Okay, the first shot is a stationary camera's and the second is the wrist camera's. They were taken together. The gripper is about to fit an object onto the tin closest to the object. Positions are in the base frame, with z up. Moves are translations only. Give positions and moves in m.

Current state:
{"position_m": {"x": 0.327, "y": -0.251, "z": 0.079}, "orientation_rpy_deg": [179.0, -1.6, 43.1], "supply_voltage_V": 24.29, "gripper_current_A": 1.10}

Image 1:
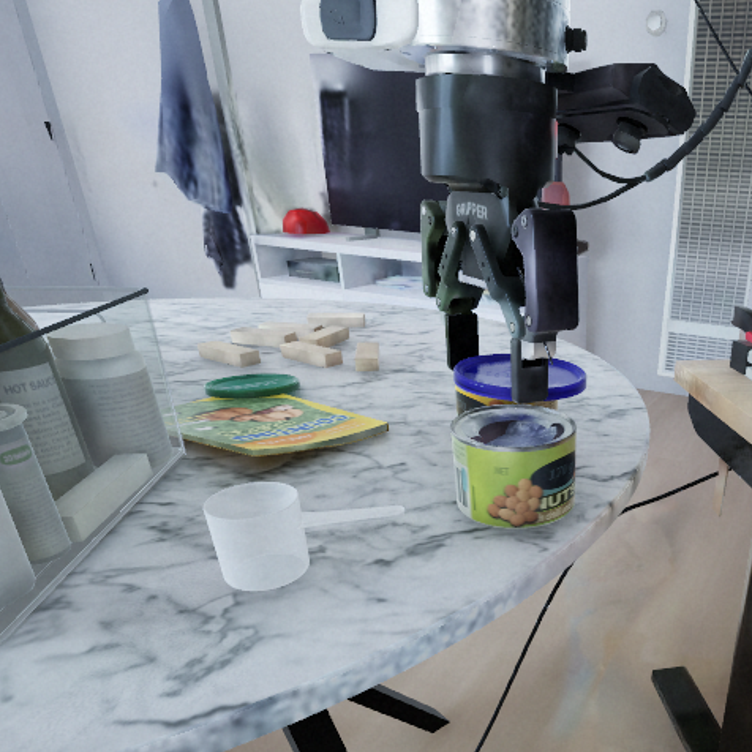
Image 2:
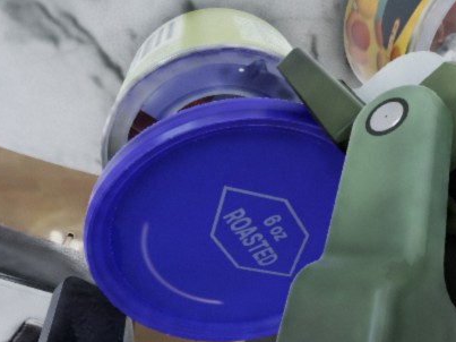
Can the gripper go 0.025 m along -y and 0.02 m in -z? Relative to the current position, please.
{"x": 0.000, "y": -0.025, "z": -0.020}
